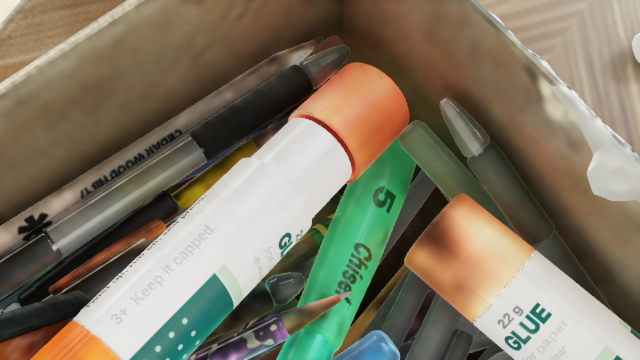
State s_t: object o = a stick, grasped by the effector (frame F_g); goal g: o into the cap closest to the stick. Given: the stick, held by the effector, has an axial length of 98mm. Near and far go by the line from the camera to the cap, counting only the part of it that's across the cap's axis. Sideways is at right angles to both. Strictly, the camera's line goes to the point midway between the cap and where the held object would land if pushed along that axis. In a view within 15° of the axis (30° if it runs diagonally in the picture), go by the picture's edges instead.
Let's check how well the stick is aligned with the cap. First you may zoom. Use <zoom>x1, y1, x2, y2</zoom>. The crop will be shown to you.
<zoom>110, 30, 440, 360</zoom>
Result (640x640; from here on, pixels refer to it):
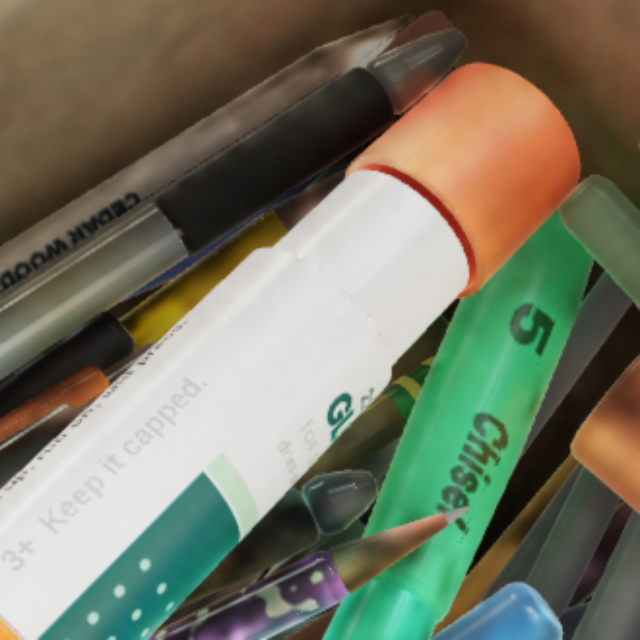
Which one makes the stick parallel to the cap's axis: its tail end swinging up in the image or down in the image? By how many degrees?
Up, 1°
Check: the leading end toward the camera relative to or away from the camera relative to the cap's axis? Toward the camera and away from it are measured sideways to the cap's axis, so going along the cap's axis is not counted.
Toward
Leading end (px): [404, 234]
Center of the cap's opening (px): [411, 229]
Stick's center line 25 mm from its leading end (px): [291, 347]
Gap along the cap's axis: 2.2 mm
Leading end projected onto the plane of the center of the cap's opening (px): [414, 225]
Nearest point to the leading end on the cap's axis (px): [402, 239]
